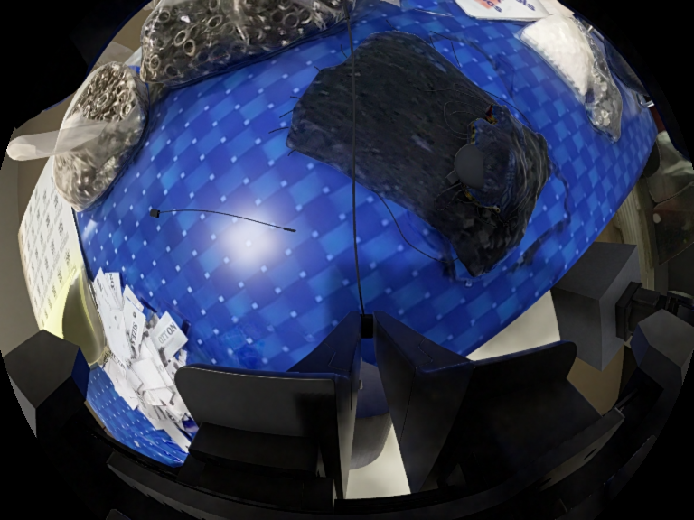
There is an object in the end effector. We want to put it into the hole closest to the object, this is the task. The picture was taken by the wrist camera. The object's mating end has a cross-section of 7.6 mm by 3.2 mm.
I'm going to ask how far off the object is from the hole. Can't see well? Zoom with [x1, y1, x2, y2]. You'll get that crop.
[260, 260, 430, 430]
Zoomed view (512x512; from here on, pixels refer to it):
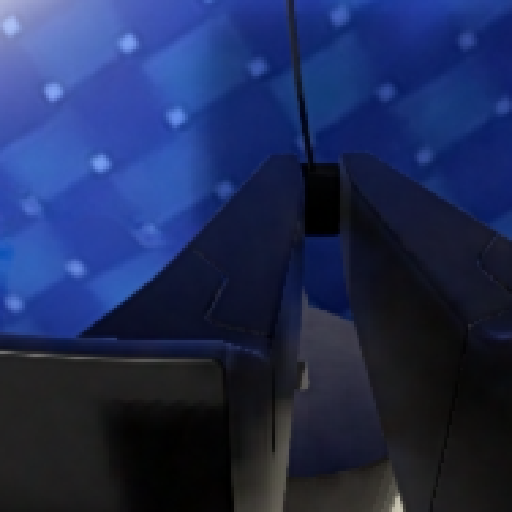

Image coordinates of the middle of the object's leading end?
(317, 231)

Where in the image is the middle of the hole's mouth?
(268, 371)

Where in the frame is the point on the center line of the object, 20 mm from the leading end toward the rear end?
(320, 112)

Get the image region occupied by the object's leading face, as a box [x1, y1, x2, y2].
[293, 224, 341, 238]

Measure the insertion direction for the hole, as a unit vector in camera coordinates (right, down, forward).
[-0.15, 0.98, 0.10]

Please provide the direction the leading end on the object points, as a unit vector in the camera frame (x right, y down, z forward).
[0.02, 0.95, 0.32]

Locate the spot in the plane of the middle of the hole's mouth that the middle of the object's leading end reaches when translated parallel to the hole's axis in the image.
(288, 374)

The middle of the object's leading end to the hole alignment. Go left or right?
Left

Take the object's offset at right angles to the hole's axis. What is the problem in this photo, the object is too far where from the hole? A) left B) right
B

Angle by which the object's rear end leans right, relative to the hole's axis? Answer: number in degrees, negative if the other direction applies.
-8

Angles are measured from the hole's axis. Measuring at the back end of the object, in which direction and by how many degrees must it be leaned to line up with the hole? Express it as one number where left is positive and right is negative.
-8°

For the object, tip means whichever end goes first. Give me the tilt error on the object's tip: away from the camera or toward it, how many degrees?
Away from the camera, 14°

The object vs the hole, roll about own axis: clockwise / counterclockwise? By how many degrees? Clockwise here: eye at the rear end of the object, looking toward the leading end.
4° clockwise

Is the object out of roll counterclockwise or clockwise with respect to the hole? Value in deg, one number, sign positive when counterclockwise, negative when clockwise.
-4
